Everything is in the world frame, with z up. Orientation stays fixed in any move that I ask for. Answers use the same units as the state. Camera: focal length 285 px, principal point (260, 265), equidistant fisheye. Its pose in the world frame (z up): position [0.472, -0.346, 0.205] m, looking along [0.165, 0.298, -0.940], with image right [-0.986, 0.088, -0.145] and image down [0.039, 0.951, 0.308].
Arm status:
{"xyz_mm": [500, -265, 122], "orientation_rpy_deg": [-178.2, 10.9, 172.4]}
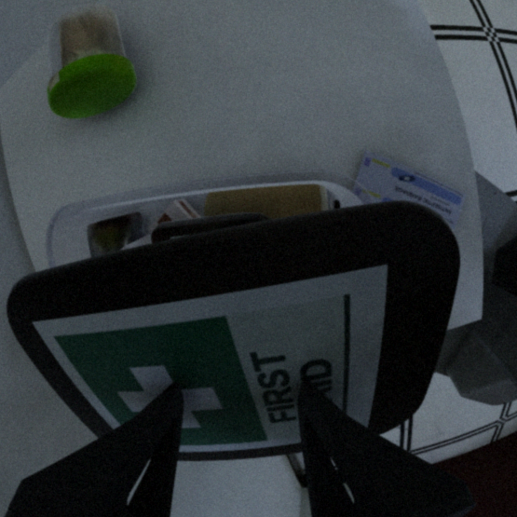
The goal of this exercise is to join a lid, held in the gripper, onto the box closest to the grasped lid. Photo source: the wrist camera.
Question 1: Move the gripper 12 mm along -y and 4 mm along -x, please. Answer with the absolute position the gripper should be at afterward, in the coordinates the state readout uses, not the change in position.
[496, -277, 122]
